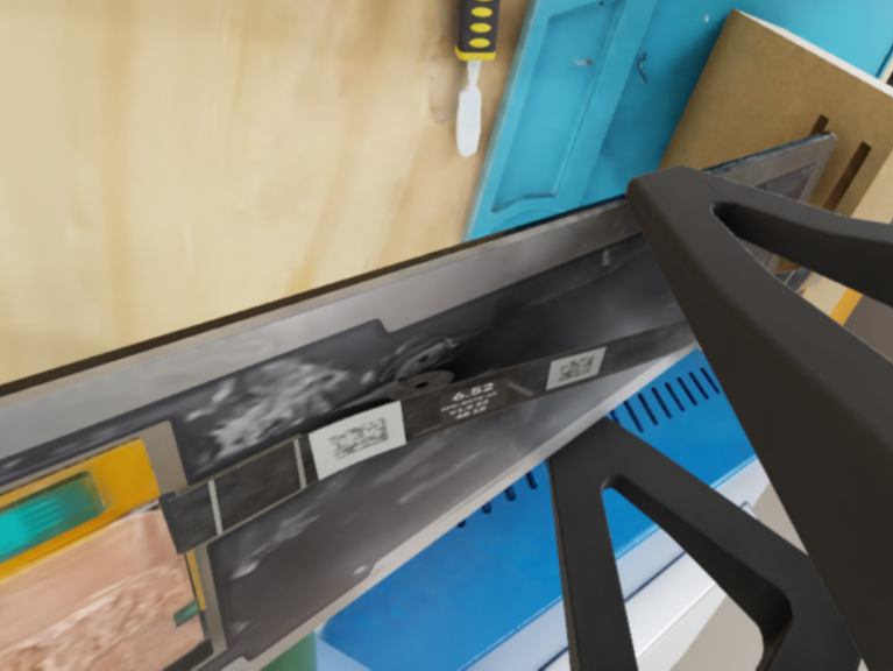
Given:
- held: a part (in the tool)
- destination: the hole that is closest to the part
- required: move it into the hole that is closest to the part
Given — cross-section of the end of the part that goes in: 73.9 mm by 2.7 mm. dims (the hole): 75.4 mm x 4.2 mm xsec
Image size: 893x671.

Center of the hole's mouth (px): (812, 234)
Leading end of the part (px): (794, 222)
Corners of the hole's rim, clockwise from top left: (862, 140), (872, 147), (768, 318), (761, 310)
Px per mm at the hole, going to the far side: 2.5
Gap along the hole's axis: 8.1 mm
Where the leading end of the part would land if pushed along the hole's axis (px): (806, 220)

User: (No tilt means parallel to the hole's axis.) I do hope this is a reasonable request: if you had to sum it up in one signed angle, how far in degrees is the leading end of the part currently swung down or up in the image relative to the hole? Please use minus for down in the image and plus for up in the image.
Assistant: +12°

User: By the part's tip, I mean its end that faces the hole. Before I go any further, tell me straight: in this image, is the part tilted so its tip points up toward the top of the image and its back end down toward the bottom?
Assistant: Yes

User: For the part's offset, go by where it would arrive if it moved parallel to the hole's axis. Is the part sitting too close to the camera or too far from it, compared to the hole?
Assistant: Too far

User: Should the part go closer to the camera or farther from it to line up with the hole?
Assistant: Closer

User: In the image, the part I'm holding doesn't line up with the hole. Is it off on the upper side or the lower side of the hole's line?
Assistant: upper

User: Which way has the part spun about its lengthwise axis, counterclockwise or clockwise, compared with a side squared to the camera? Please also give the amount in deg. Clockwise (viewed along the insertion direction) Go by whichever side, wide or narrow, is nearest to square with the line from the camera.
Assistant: Counterclockwise, 28 degrees
